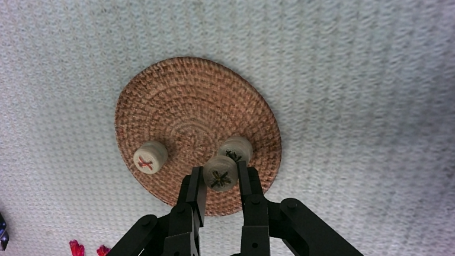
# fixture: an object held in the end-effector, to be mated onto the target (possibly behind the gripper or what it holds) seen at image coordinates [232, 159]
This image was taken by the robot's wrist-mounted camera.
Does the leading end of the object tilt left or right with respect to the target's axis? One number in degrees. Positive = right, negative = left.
-7
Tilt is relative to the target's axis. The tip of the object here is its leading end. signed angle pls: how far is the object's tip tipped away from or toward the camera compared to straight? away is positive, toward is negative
+15°
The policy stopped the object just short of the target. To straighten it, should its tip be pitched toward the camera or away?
Its tip should be pitched toward the camera.
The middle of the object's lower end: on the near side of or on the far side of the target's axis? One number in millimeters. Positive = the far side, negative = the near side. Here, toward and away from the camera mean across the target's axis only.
4.6
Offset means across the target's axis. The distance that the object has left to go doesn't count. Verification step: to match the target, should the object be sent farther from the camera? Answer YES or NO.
NO
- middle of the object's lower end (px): (221, 171)
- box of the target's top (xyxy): [217, 144, 248, 172]
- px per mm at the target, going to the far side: 1.1
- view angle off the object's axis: 22 degrees
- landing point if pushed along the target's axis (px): (225, 161)
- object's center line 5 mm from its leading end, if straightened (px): (219, 174)
